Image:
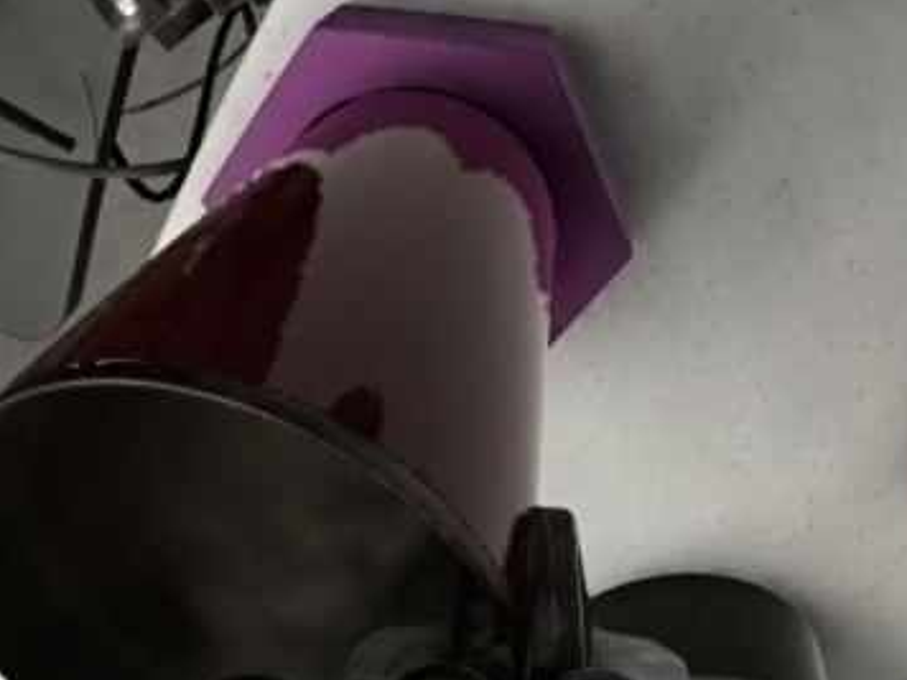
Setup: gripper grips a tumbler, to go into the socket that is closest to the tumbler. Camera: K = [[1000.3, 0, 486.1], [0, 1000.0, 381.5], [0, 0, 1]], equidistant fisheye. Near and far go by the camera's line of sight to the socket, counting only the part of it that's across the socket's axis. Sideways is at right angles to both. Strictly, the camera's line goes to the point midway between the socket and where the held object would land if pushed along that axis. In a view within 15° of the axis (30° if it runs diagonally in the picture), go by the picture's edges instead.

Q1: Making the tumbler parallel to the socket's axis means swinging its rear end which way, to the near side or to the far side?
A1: Near side
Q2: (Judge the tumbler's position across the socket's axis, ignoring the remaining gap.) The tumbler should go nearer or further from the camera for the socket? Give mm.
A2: Further, 3.3 mm.
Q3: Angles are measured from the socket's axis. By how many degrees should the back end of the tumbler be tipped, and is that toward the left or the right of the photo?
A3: 3°, toward the right.
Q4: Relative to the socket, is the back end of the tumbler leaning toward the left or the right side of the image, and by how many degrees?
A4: Toward the left side, 3 degrees
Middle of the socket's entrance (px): [411, 226]
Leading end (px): [416, 222]
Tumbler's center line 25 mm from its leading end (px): [393, 265]
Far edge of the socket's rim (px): [367, 342]
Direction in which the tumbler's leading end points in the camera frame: [0.15, -0.54, 0.83]
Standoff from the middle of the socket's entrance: 4.1 mm
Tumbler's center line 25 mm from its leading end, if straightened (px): [400, 262]
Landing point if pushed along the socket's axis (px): [418, 215]
